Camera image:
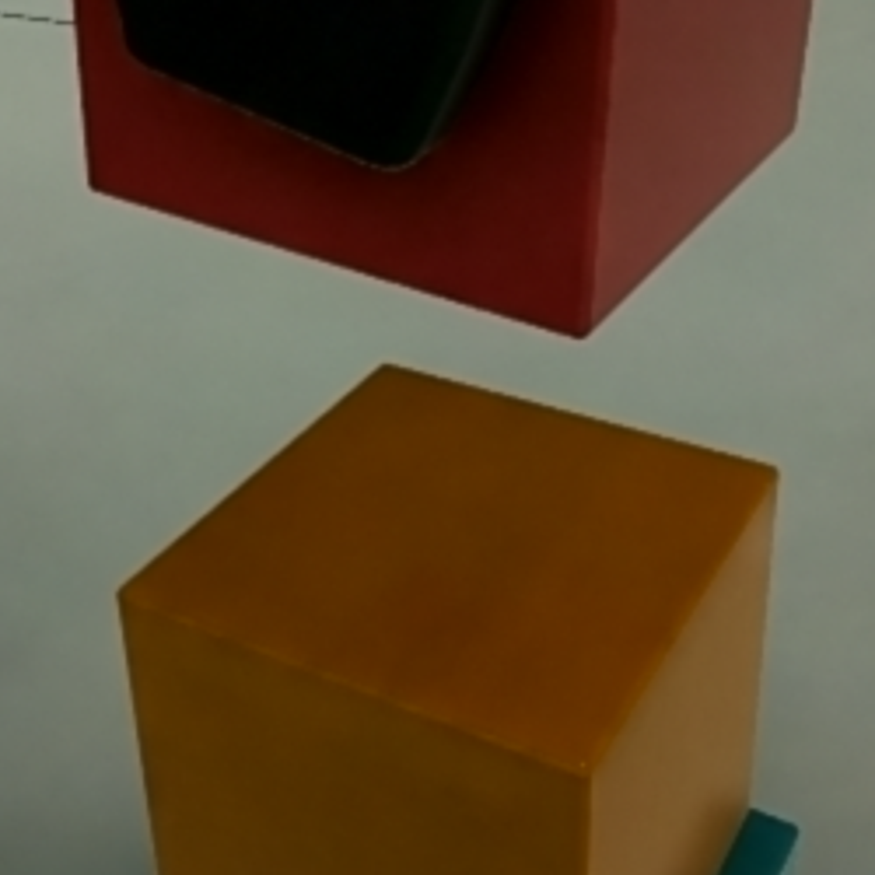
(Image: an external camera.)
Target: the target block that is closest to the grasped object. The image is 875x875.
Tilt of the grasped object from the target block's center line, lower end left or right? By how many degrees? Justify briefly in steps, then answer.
Lower end at [461, 163]
10 mm back along its center line: [466, 40]
If it were straight, that would be at [460, 39]
The difference has a component of 5.9 px right
At about 13.48 px/mm, that's 5.9 / 13.48 = 0.4 mm
Its top leans asin(0.4 / 10) = 2° that way, so its lower end points left
Answer: Left, 2°
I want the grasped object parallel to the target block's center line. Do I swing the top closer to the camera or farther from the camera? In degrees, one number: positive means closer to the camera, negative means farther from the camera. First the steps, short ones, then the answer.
Lower end at [461, 163]
10 mm back along its center line: [466, 40]
If it were straight, that would be at [460, 39]
The difference has a component of 1.0 px closer to the camera
At about 4.22 px/mm, that's 1.0 / 4.22 = 0.2 mm
Its top leans asin(0.2 / 10) = 1° that way, so its lower end points farther from the camera
Answer: -1
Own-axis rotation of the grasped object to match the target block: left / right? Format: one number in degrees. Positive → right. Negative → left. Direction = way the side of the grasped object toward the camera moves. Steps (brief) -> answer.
Across its lower end, its midline runs from [250, 108] to [707, 227]
Matched to the target block, that would run from [247, 109] to [709, 225]
So it's rolled about 1° left
Answer: 1
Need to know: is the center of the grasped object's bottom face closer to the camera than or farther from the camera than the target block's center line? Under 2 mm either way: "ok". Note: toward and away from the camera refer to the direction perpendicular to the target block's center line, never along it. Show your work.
Lower end at [461, 163], target block at [465, 523]
Gap along the axis ≈ 28.5 mm
Pushed straight on, it lands at [466, 472]
Its miss has a component of 51.1 px farther from the camera
Scale that way ≈ 6.99 px/mm
Offset = 51.1 / 6.99 = 7.3 mm
Answer: Farther
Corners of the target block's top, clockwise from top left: [106, 589], [382, 355], [785, 463], [589, 775]
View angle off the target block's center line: 54°
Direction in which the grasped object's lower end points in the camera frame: [-0.03, 0.89, 0.46]
